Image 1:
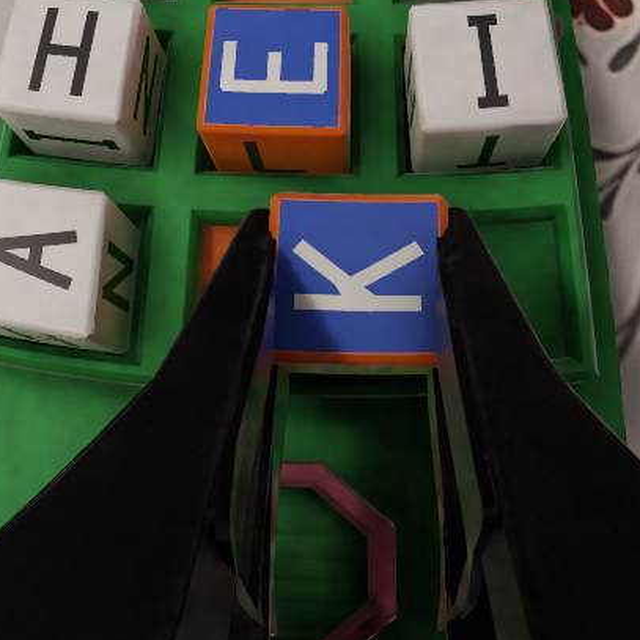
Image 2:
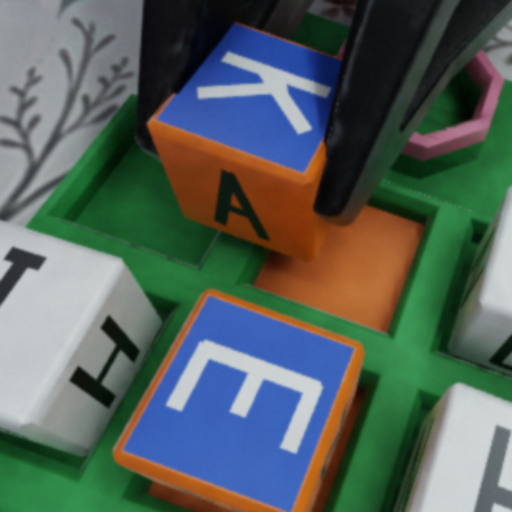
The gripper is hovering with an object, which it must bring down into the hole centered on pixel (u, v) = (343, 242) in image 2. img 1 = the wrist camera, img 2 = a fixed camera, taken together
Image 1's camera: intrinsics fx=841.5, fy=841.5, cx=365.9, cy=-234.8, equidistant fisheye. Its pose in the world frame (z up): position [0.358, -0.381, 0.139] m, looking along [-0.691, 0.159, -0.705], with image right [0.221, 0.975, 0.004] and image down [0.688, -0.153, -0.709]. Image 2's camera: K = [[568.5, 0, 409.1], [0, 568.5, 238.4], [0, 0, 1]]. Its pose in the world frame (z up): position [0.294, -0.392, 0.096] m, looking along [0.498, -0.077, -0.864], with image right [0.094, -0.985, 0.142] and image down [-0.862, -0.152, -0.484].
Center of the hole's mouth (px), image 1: (272, 292)
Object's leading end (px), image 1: (357, 302)
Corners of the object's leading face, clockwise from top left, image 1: (283, 229), (433, 231), (435, 374), (276, 372)
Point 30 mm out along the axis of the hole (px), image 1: (245, 248)
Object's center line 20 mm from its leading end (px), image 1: (358, 276)
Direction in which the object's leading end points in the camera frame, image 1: [-0.01, 0.71, 0.70]
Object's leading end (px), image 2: (276, 188)
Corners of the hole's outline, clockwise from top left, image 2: (302, 160), (436, 207), (391, 336), (237, 281)
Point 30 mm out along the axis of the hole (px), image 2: (355, 108)
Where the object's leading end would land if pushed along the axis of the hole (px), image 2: (278, 207)
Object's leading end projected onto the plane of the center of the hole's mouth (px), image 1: (357, 307)
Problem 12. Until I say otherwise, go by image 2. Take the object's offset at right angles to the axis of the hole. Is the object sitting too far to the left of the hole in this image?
Yes
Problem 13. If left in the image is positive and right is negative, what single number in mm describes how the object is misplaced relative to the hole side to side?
+9.8 mm
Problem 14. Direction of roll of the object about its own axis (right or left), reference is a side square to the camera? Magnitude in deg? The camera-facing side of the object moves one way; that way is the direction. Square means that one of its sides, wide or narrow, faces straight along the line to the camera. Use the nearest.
Left, 30.9 deg
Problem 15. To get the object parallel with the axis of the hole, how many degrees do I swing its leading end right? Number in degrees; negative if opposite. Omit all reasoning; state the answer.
-0.6
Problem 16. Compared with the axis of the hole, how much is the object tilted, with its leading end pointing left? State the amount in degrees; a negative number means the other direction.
-0.6
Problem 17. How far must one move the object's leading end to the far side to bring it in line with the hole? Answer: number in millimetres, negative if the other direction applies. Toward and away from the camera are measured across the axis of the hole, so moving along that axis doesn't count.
-6.4
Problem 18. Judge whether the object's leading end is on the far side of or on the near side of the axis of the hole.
Far side
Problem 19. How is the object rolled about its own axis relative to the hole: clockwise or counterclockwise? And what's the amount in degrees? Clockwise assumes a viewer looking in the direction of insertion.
Clockwise, 1.2 deg
